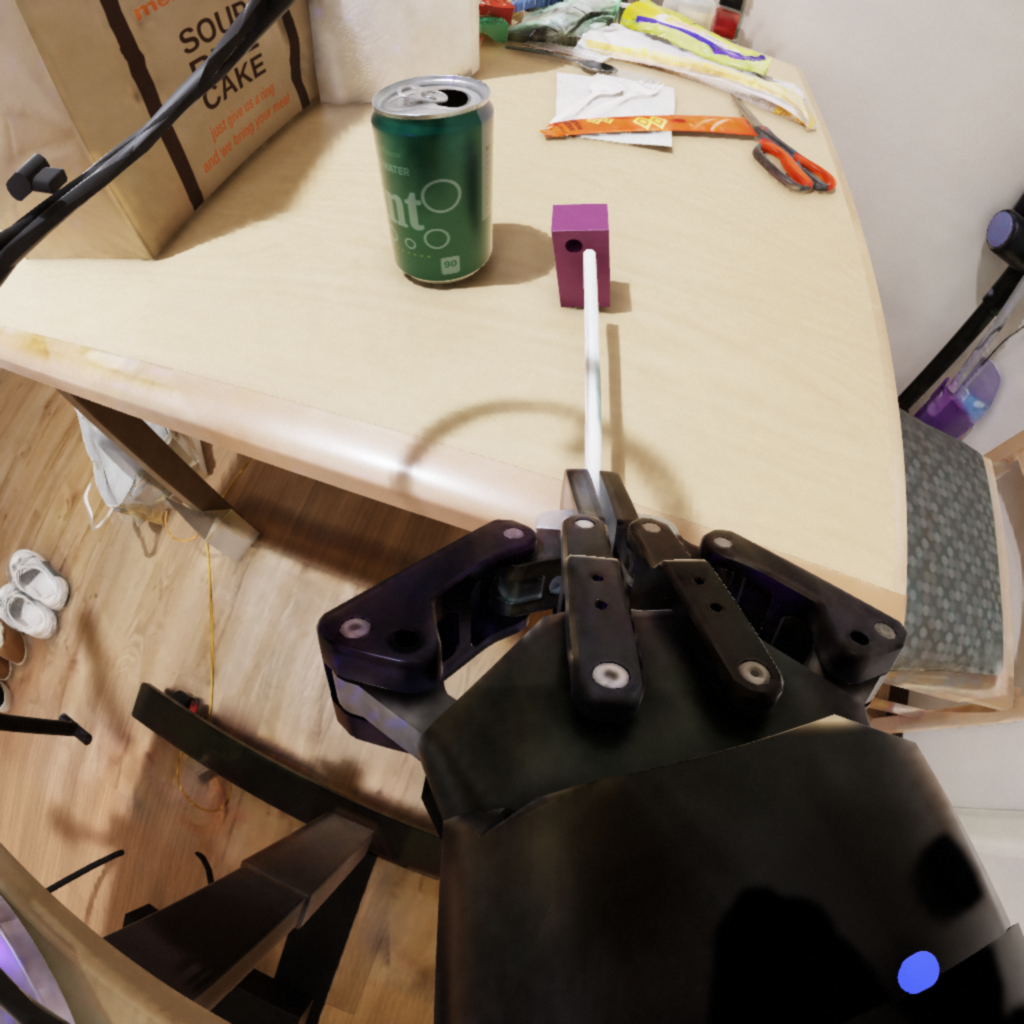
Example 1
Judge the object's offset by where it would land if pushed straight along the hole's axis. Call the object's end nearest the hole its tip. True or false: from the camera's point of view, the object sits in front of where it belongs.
True
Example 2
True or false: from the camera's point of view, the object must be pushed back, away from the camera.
True
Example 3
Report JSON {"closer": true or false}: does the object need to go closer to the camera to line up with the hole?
{"closer": false}
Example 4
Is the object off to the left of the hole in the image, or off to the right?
It's off to the right.
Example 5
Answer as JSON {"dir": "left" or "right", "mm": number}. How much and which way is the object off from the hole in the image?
{"dir": "right", "mm": 7.3}
